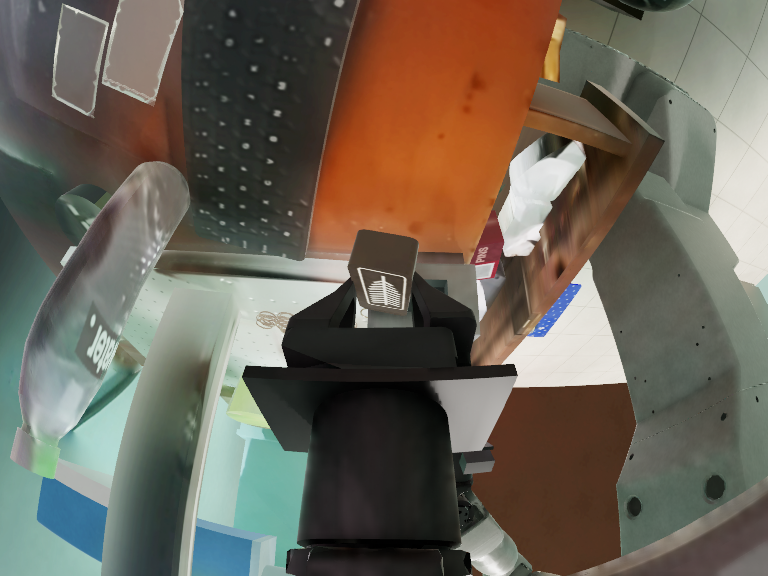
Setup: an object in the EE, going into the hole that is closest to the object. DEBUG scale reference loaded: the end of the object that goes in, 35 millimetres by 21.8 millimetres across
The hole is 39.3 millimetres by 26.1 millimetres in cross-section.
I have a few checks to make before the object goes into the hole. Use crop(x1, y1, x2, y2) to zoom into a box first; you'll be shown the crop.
crop(280, 170, 510, 400)
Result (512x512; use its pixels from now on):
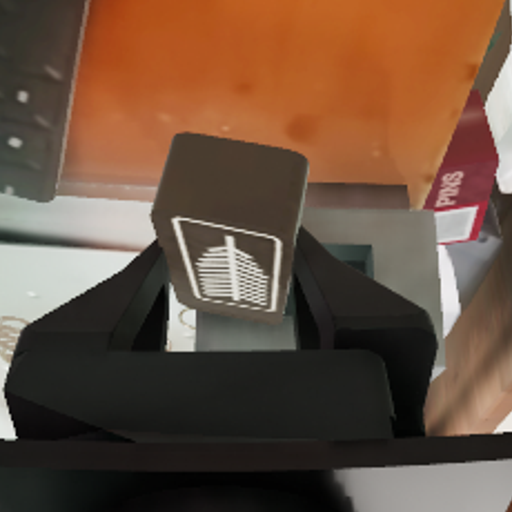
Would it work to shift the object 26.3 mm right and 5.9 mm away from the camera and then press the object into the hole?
Not yet. Turn the object 11 degrees counterclockwise, as seen from its back end. Then make that move, and guide it straight in.
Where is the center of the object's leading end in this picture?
(237, 286)
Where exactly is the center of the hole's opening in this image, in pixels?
(316, 278)
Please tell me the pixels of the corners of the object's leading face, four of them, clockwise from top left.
(200, 248), (288, 264), (275, 325), (184, 307)
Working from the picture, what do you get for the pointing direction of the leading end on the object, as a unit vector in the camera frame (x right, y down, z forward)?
[0.04, 0.37, 0.93]
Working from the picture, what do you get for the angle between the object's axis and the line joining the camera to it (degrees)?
20
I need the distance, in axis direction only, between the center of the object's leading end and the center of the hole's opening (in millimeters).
1.8
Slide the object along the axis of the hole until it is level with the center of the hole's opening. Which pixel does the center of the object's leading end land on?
(237, 288)
